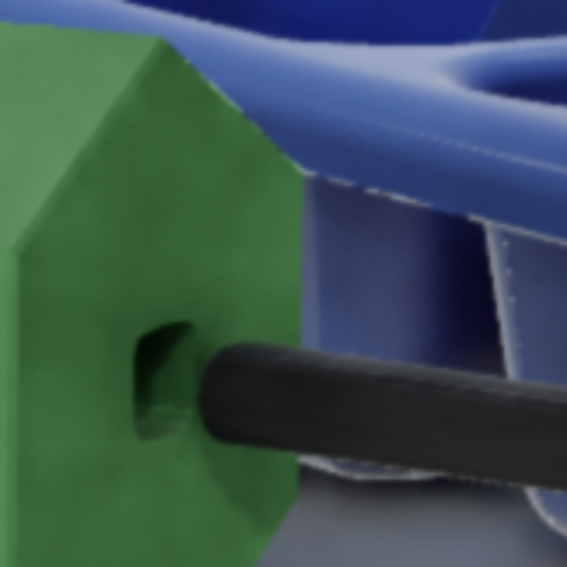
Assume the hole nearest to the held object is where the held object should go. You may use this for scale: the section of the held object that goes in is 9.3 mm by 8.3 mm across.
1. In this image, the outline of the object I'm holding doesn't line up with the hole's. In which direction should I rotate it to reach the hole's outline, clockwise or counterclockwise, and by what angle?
Counterclockwise, 6°.

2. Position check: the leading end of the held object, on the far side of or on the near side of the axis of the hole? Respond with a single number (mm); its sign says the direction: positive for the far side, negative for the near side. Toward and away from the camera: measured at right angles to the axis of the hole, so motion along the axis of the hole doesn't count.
+4.9

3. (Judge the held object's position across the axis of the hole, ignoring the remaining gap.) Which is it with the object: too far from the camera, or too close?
Too far from the camera, 4.9 mm.

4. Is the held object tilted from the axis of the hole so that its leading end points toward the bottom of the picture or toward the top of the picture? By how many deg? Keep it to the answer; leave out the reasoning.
up, 2°

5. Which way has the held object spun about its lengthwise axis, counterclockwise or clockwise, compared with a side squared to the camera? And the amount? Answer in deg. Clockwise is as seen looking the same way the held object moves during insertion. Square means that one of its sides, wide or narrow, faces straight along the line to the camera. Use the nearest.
counterclockwise, 8°
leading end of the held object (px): [216, 388]
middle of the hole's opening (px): [164, 381]
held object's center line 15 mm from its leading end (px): [381, 413]
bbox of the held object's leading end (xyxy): [189, 341, 242, 434]
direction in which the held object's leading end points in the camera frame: [-0.87, -0.15, 0.47]
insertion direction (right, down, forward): [-0.87, -0.11, 0.48]
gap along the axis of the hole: 2.2 mm
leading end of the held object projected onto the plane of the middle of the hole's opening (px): [192, 385]
